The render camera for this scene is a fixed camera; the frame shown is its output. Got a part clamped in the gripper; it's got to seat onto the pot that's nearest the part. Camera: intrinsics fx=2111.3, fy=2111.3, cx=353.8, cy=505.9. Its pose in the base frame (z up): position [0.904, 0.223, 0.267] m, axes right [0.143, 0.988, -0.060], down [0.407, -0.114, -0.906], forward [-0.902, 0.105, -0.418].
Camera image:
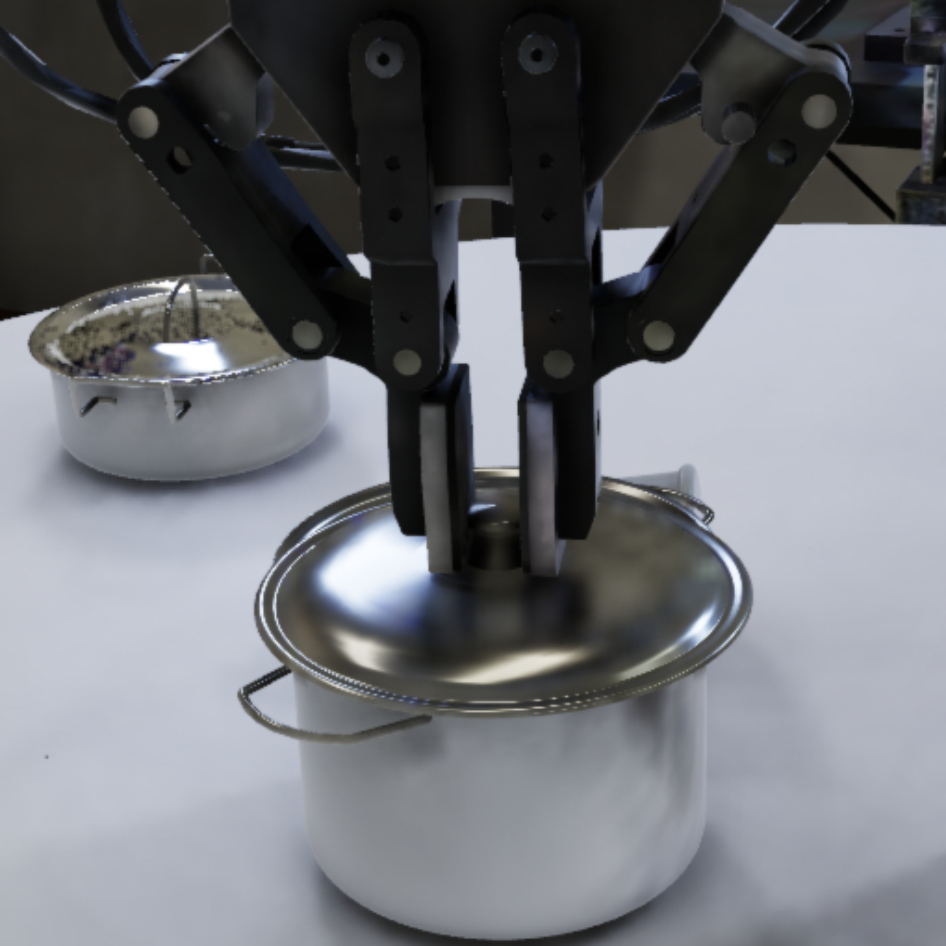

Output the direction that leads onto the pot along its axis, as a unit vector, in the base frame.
[0.00, 0.00, -1.00]
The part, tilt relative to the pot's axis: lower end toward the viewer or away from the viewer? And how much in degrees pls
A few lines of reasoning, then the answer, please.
If it were straight, the part would be seen about 63° from end-on
It's seen about 63° from end-on
Its top leans 63 - 63 = 0°
So: 0°
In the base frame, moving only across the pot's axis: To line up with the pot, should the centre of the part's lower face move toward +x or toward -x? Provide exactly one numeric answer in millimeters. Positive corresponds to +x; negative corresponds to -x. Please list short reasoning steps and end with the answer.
Move to the right ≈ -1.1 mm, along [0.19, 0.98, 0.00]
Move away from the viewer ≈ 32.7 mm, along [-0.98, 0.19, 0.00]
x: -1.1 × 0.19 + 32.7 × -0.98 = -32.3 mm
So: -32.3
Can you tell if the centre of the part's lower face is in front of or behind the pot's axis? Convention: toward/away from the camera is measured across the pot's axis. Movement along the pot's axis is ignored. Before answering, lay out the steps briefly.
Lower end at (501, 592), pot at (494, 557)
Gap along the axis ≈ 8.4 mm
Pushed straight on, it lands at (502, 630)
Its miss has a component of 73.4 px toward the viewer
Scale that way ≈ 2.24 px/mm
Offset = 73.4 / 2.24 = 32.8 mm
So: In front
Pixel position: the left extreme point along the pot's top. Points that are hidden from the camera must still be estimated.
(269, 565)
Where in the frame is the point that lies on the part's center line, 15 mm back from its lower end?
(498, 523)
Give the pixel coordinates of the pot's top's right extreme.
(722, 549)
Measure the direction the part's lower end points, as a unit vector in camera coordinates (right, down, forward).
[0.07, 0.91, 0.41]
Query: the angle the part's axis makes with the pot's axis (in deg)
1°
